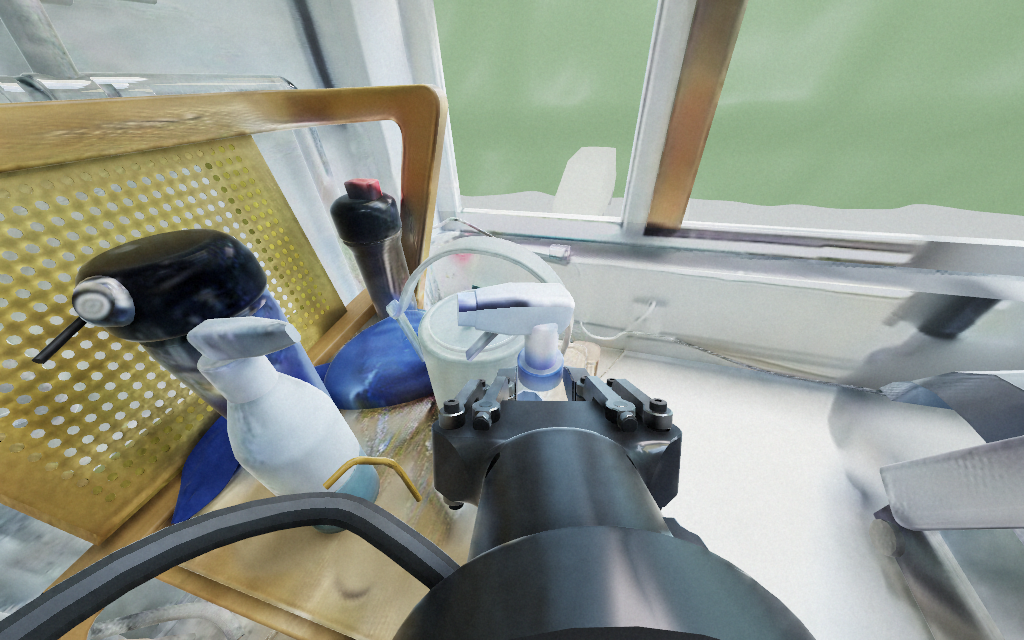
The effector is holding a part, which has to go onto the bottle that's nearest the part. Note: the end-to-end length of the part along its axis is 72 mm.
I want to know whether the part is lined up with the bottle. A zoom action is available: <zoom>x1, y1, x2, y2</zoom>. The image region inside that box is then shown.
<zoom>450, 280, 630, 460</zoom>
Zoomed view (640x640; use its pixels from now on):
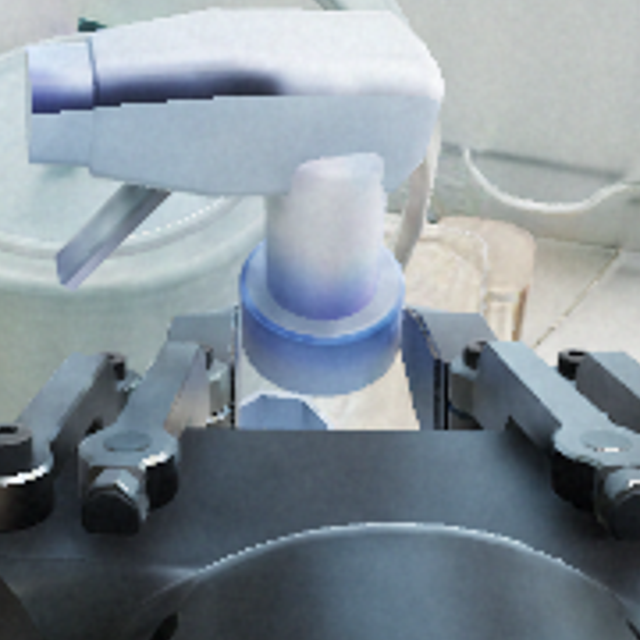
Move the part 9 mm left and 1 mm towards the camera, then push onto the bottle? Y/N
Yes. It's already straight, so go ahead.
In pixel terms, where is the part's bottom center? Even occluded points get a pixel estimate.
[319, 333]
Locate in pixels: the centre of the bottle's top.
[275, 437]
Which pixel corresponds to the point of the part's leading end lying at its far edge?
[318, 275]
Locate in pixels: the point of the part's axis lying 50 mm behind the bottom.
[326, 141]
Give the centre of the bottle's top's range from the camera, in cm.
25.5 cm
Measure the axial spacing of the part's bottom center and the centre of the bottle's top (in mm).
32 mm
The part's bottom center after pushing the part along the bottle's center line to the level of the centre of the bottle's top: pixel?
[317, 432]
